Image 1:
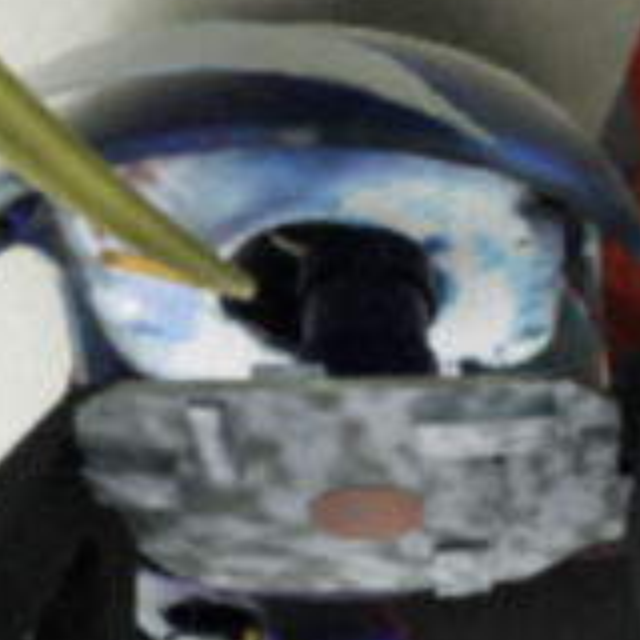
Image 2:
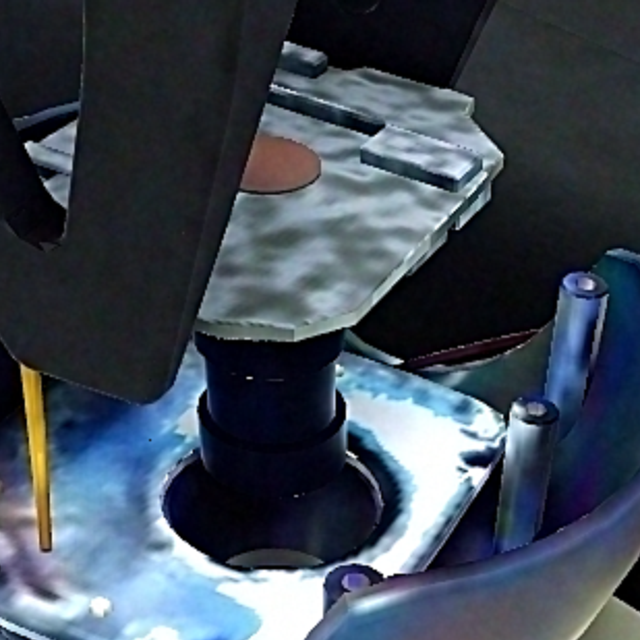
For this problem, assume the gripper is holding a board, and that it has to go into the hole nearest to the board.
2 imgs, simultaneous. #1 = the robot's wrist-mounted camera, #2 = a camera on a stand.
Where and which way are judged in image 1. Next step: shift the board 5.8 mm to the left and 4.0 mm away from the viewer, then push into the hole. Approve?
Yes. It's already straight, so go ahead.
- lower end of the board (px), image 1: (366, 272)
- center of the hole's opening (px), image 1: (318, 292)
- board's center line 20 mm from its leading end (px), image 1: (366, 405)
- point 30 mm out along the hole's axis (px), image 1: (312, 502)
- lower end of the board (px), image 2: (274, 456)
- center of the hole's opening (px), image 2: (273, 497)
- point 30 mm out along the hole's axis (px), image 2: (267, 237)
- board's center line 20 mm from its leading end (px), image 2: (267, 293)
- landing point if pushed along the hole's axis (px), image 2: (274, 457)
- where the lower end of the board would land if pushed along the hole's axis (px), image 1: (366, 270)
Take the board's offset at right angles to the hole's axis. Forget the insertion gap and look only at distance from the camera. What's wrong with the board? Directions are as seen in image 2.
Too far from the camera.
